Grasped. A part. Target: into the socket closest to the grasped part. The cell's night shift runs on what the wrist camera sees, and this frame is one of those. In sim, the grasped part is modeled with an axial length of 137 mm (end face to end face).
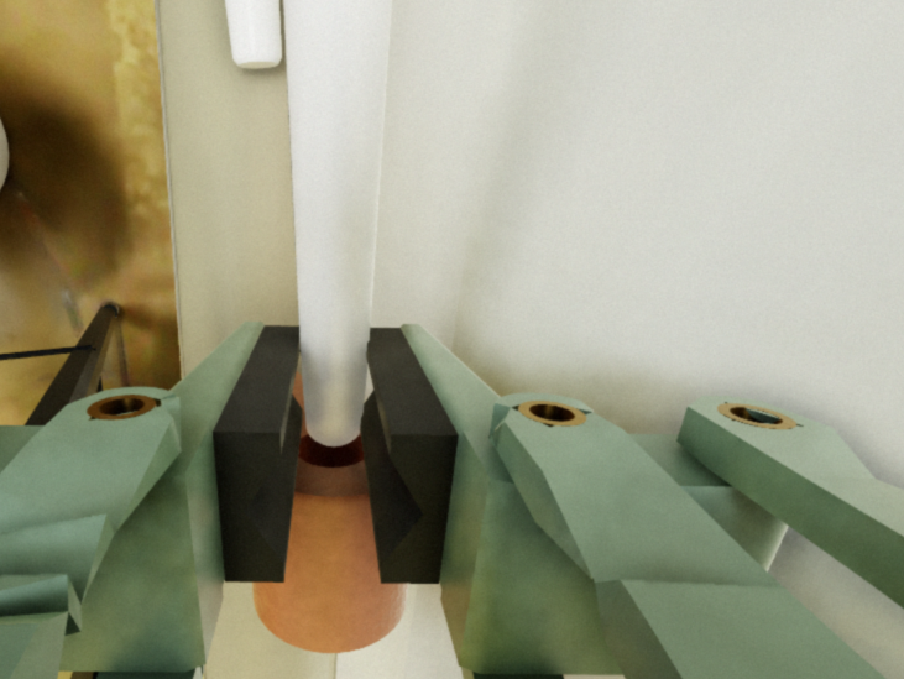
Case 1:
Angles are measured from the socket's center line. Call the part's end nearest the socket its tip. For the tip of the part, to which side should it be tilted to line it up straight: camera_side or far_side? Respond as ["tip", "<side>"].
["tip", "camera_side"]
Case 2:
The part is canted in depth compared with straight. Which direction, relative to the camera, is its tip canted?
Away from the camera
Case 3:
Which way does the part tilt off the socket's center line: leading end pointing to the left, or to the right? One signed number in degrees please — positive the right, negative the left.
0
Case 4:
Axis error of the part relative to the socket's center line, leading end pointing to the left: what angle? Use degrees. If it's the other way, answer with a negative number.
0
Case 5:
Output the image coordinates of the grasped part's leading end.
(334, 429)
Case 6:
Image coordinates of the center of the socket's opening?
(332, 447)
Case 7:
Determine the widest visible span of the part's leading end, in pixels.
54
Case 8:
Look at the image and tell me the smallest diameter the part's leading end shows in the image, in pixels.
40
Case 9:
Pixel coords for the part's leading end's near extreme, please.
(333, 450)
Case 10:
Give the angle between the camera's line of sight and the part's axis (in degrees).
43
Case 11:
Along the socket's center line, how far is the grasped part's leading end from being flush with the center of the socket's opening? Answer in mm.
4.5 mm
